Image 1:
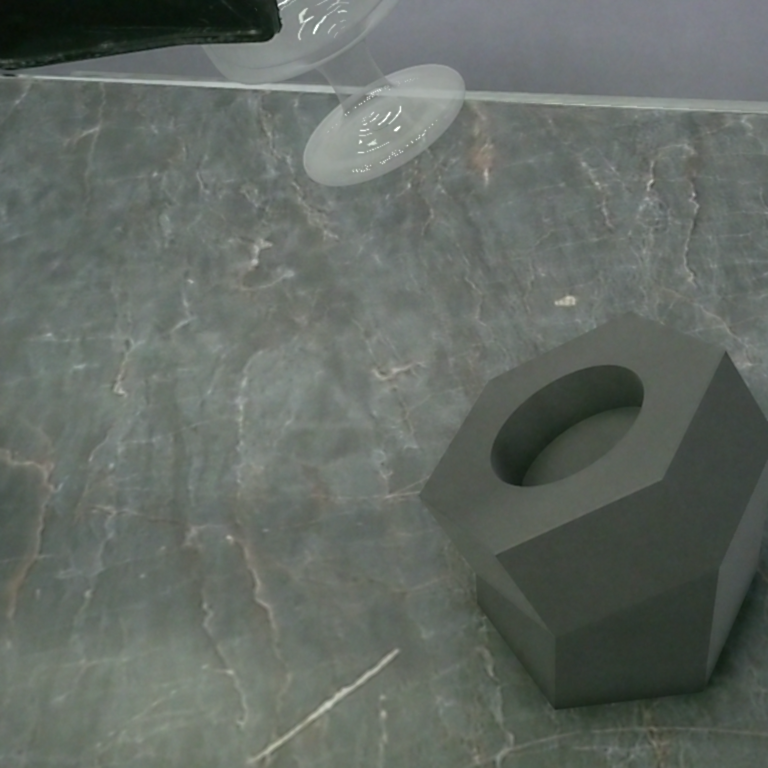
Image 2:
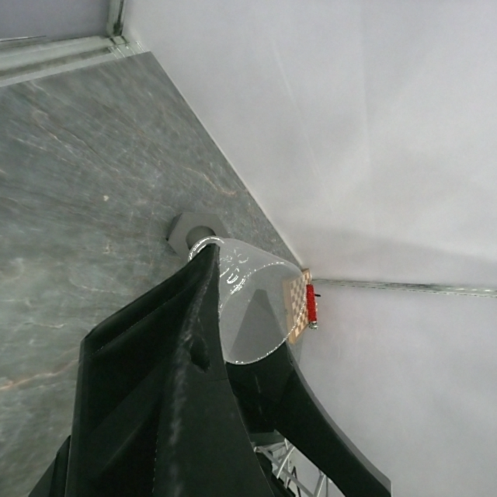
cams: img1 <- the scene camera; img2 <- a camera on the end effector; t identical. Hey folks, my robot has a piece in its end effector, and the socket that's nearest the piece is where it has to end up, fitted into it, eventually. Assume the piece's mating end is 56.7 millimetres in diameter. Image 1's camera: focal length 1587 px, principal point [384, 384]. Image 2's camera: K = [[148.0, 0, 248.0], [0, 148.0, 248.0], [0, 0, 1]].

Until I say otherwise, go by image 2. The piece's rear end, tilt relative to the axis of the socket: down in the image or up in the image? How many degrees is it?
Up, 1°

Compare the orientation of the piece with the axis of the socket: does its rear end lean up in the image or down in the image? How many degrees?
Up, 1°

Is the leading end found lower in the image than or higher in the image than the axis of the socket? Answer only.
Higher

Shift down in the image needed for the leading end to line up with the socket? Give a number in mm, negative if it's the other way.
6

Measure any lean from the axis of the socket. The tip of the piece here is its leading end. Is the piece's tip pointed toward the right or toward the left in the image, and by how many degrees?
Toward the left, 6°

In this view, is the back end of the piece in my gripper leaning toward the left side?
No

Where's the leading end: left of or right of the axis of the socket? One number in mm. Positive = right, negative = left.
-3

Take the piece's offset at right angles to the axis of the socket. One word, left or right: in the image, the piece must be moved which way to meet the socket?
right
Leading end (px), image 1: [386, 130]
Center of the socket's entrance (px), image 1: [565, 424]
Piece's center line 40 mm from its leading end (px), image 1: [324, 25]
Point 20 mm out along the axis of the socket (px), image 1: [537, 382]
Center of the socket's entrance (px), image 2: [201, 240]
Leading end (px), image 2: [212, 258]
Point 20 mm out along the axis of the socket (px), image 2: [203, 243]
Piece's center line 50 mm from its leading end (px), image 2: [227, 273]
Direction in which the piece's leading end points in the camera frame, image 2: [-0.50, -0.24, 0.83]
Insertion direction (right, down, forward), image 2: [-0.41, -0.27, 0.87]
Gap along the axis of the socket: 123 mm
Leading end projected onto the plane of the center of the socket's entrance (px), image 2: [200, 237]
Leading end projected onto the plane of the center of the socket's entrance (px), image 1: [572, 411]

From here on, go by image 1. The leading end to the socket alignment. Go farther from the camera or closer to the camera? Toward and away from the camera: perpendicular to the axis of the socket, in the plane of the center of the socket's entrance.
Closer
